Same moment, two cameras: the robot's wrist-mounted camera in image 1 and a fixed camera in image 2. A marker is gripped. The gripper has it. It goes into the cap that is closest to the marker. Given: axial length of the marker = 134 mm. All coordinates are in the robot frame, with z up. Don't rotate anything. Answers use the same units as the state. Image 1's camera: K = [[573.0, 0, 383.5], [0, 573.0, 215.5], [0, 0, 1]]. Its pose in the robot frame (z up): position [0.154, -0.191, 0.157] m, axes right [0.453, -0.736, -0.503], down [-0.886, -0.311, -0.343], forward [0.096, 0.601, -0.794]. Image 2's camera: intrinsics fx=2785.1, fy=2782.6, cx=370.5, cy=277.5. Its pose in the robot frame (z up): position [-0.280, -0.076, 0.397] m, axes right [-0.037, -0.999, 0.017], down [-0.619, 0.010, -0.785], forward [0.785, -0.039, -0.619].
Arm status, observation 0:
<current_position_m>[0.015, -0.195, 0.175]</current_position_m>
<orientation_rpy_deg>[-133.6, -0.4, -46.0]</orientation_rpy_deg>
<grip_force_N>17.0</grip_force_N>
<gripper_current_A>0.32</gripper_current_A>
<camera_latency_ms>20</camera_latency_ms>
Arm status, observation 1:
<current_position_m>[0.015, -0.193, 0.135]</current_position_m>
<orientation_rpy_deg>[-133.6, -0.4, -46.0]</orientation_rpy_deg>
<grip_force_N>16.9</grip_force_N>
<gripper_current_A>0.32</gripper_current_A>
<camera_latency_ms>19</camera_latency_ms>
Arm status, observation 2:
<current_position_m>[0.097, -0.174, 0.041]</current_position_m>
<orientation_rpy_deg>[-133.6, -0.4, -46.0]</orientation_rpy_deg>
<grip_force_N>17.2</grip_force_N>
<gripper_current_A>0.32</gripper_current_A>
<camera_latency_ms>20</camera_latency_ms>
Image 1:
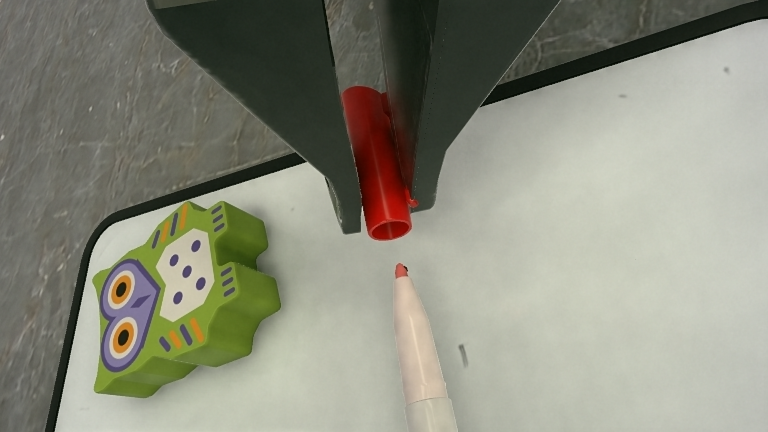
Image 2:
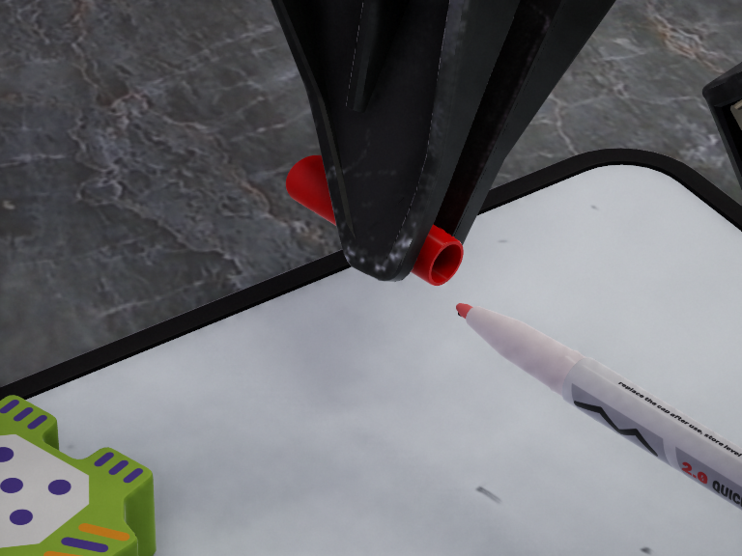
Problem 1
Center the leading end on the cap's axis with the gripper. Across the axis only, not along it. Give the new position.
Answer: [0.099, -0.176, 0.047]
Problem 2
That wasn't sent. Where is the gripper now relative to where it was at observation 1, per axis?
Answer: [0.082, 0.019, -0.094]
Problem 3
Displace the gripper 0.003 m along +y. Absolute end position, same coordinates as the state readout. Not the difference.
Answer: [0.097, -0.171, 0.041]
